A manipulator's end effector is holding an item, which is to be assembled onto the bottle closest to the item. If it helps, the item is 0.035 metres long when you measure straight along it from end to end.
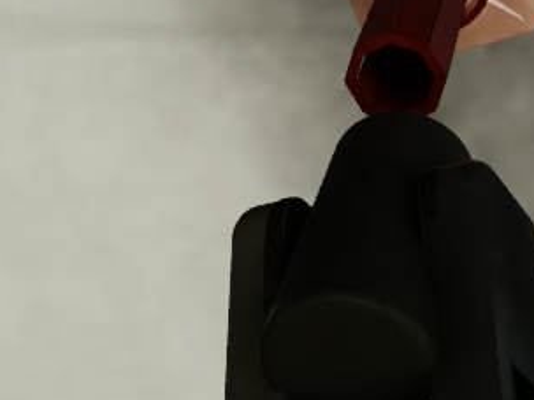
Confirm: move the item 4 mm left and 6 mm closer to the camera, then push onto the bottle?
Yes. It's already straight, so go ahead.
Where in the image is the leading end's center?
[403, 173]
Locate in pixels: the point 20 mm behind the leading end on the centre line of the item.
[374, 274]
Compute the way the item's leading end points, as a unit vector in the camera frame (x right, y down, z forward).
[0.18, -0.44, 0.88]
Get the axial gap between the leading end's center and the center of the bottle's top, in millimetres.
10
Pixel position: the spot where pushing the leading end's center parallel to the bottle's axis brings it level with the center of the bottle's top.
[415, 128]
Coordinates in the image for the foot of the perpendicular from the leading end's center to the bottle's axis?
[381, 121]
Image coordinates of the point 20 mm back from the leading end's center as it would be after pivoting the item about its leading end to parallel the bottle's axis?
[374, 276]
